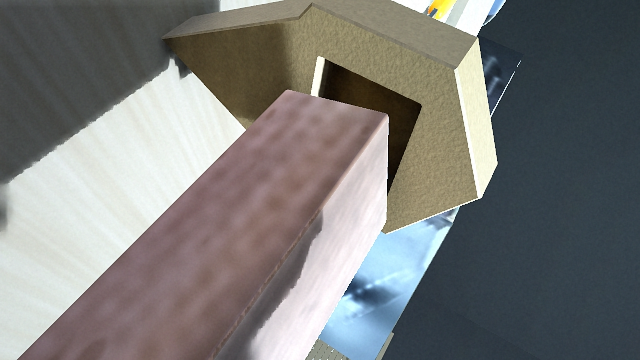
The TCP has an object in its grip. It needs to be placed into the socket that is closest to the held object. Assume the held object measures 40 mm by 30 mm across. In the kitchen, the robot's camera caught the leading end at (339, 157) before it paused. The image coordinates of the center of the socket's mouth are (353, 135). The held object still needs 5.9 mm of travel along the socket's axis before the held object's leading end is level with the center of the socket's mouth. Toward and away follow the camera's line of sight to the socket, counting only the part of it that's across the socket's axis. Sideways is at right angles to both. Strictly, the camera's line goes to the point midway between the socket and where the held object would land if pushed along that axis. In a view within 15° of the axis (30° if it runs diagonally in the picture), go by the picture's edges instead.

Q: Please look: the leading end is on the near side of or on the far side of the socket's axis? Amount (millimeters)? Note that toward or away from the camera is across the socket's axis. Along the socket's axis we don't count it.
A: Far side, 4.6 mm
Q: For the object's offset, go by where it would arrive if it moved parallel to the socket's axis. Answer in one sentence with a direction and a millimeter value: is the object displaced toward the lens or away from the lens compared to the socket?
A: It is displaced 4.6 mm away from the lens.
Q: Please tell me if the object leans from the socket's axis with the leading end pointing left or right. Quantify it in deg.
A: Left, 1 degree
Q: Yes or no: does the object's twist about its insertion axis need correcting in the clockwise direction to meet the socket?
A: Yes
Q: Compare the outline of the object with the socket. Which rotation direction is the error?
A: Counterclockwise
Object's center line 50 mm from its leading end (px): (240, 288)
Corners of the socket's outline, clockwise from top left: (317, 55), (422, 104), (384, 204), (299, 159)
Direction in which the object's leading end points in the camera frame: [0.47, -0.62, 0.63]
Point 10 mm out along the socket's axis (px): (337, 155)
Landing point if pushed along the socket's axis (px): (348, 145)
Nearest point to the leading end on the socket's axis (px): (344, 147)
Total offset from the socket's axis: 4.7 mm
